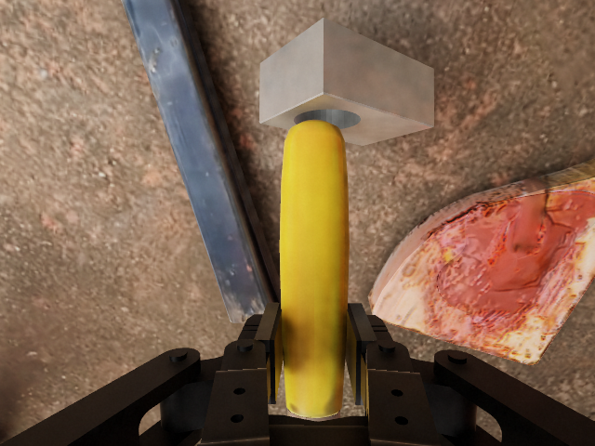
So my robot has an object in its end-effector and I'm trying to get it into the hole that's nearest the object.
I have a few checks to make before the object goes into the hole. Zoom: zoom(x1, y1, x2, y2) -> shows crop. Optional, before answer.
zoom(140, 60, 480, 400)
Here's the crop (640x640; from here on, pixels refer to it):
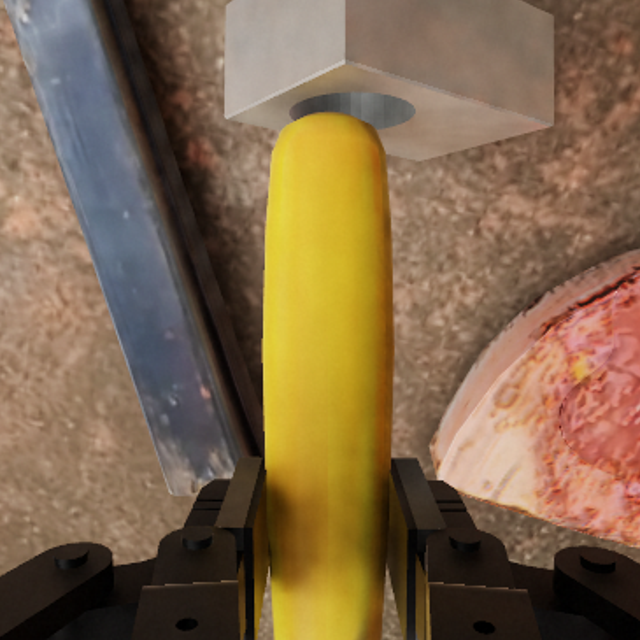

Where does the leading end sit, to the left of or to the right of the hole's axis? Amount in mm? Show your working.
Leading end at (328, 122), hole at (351, 113)
Gap along the axis ≈ 3.5 mm
Pushed straight in, it lands at (328, 106)
Its miss has a component of 23.1 px left
Scale that way ≈ 4.49 px/mm
Offset = 23.1 / 4.49 = 5.1 mm
=> 5.1 mm left

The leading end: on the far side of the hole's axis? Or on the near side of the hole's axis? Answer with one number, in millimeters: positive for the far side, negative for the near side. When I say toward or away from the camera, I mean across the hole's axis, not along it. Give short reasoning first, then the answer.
Leading end at (328, 122), hole at (351, 113)
Gap along the axis ≈ 3.5 mm
Pushed straight in, it lands at (328, 106)
Its miss has a component of 7.4 px to the near side
Scale that way ≈ 1.43 px/mm
Offset = 7.4 / 1.43 = 5.2 mm
=> -5.2

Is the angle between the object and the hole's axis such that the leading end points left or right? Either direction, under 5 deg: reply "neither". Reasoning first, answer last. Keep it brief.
Leading end at (328, 122)
50 mm back along its center line: (328, 350)
If it were straight, that would be at (326, 350)
The difference has a component of 1.5 px right
At about 4.67 px/mm, that's 1.5 / 4.67 = 0.3 mm
Its back end leans asin(0.3 / 50) = 0° that way
=> neither

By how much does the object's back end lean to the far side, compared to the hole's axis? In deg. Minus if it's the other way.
-4

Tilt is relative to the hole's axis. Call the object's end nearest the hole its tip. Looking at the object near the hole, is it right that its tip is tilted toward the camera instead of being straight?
No
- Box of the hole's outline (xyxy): [288, 92, 415, 131]
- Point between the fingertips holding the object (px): (327, 513)
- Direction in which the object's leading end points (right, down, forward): [0.01, -0.99, 0.11]
